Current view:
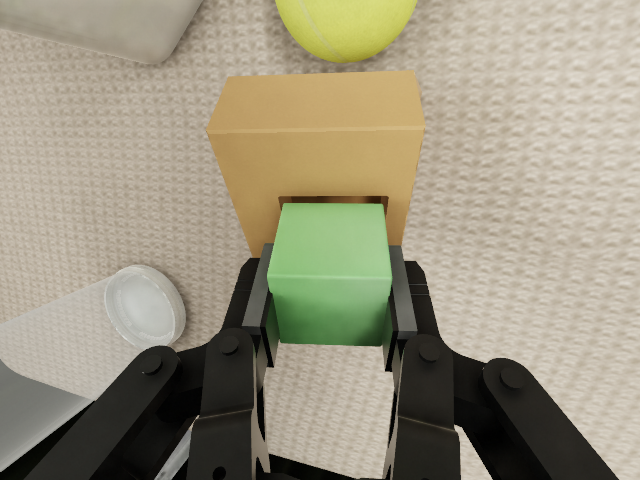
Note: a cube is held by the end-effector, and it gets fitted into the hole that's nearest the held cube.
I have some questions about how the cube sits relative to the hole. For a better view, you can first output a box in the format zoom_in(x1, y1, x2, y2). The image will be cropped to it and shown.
zoom_in(180, 140, 460, 420)
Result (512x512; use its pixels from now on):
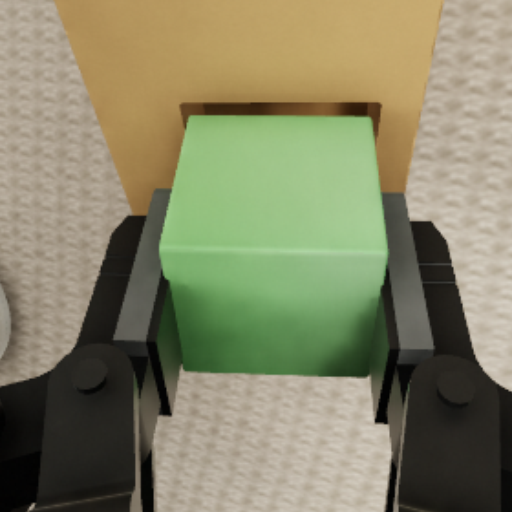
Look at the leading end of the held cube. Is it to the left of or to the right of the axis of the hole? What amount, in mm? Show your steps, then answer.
Leading end at (280, 182), hole at (282, 166)
Gap along the axis ≈ 7.6 mm
Pushed straight in, it lands at (281, 155)
Its miss has a component of 1.4 px to the left
Scale that way ≈ 4.45 px/mm
Offset = 1.4 / 4.45 = 0.3 mm
Final answer: 0.3 mm left
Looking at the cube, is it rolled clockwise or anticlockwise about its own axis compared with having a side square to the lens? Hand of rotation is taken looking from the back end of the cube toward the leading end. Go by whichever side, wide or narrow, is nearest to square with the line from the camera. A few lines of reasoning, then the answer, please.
Across its leading end, its midline runs from (197, 180) to (364, 183)
Square to the camera, that would run from (196, 178) to (364, 185)
So it's rolled about 2° anticlockwise
Final answer: anticlockwise
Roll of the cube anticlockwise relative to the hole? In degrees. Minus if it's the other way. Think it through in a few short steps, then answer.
Across its leading end, its midline runs from (197, 180) to (364, 183)
Matched to the hole, that would run from (197, 181) to (364, 182)
So it's rolled about 1° clockwise
Final answer: -1
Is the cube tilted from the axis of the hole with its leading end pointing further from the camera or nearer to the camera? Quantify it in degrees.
10° further
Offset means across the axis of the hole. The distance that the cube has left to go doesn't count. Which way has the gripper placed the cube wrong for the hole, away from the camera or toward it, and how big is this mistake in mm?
Toward the camera, 4.1 mm.
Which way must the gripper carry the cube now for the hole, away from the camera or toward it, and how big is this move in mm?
Away from the camera, 4.1 mm.
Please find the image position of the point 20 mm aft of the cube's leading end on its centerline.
(276, 251)
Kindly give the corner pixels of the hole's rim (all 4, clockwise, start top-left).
(178, 102), (382, 101), (366, 219), (203, 217)
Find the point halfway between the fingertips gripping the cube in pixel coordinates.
(277, 244)
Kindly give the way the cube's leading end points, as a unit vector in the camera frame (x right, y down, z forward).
[0.06, -0.67, 0.74]
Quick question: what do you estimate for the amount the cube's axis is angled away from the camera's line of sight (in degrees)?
42
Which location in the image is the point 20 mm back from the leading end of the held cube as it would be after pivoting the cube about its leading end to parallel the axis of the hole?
(276, 262)
